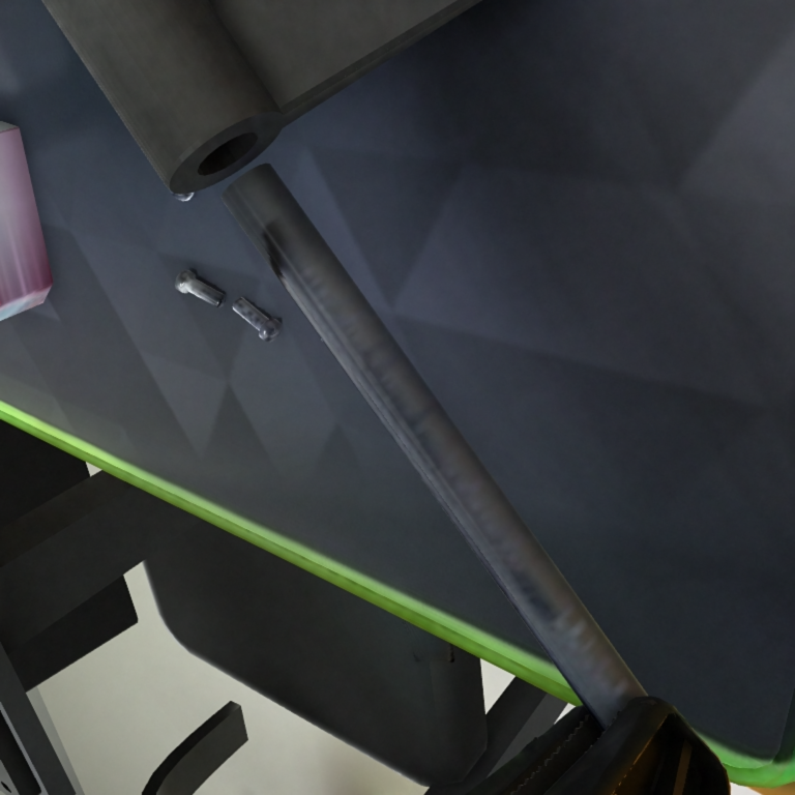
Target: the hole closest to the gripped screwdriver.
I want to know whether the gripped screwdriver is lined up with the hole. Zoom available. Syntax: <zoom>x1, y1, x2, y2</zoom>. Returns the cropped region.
<zoom>160, 80, 460, 380</zoom>
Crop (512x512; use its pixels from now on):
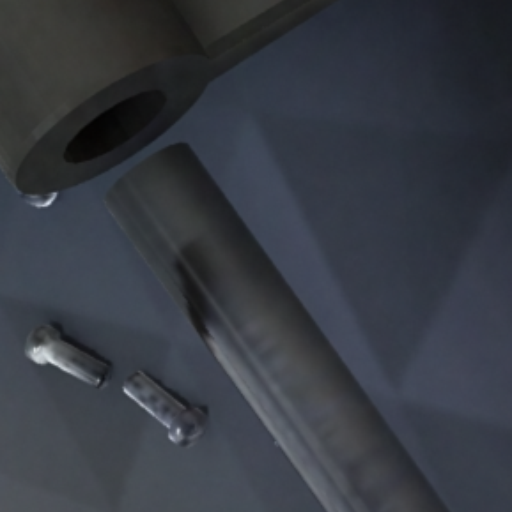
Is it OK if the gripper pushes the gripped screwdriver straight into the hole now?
No. Swing the gripped screwdriver's back end 2 deg to the left, pivoting on its leading end. Shift the gripped screwdriver 0.005 m nearer to the camera. Then slide it straight in.
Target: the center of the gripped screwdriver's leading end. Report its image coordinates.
[146, 173]
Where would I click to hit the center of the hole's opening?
[115, 127]
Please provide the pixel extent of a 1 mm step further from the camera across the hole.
4.7
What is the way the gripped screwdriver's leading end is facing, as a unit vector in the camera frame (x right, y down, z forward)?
[-0.58, -0.81, -0.05]
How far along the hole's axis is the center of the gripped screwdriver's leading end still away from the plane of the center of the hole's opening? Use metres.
0.002 m
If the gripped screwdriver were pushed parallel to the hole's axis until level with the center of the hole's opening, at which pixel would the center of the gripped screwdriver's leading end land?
[126, 144]
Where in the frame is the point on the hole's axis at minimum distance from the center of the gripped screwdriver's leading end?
[135, 157]
